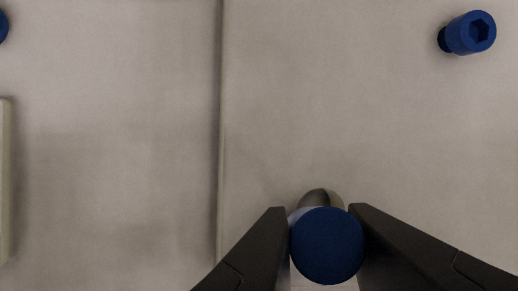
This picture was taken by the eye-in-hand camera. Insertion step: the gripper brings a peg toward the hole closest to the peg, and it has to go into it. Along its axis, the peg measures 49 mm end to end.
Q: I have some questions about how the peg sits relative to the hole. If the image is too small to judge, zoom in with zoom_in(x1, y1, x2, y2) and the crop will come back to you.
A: zoom_in(190, 61, 420, 291)
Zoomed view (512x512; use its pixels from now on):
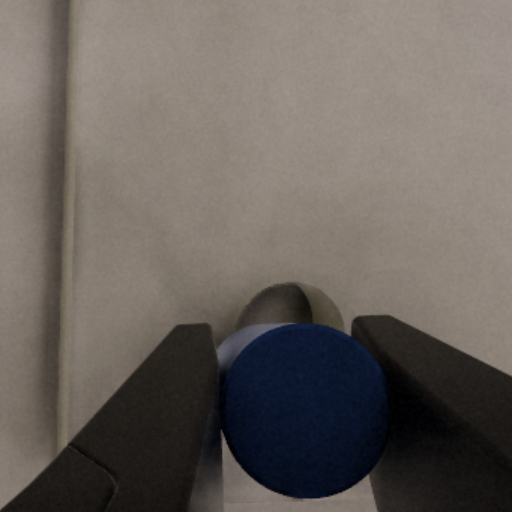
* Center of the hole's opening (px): [290, 340]
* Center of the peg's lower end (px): [264, 380]
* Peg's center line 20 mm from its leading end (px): [277, 390]
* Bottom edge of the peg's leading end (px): [264, 438]
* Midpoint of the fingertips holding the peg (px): [269, 364]
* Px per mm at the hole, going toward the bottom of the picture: 6.9
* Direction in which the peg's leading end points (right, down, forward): [0.03, 0.14, 0.99]
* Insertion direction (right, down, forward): [-0.19, -0.04, 0.98]
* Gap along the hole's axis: 2.4 mm
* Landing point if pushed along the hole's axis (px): [259, 377]
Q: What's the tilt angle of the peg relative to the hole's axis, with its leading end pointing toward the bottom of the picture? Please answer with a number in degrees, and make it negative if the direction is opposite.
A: 10.2
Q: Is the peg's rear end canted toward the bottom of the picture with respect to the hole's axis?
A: No
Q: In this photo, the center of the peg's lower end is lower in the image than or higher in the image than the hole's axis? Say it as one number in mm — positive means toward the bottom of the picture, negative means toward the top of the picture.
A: 5.1
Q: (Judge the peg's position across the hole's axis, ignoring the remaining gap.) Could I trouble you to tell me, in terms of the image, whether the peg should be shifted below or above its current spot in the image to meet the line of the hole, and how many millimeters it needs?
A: Above, 5.1 mm
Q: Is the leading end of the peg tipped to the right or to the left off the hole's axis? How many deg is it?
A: 12.6° right
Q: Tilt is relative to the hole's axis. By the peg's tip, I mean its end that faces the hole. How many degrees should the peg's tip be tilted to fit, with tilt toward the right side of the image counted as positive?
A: -12.6°
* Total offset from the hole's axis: 6.9 mm
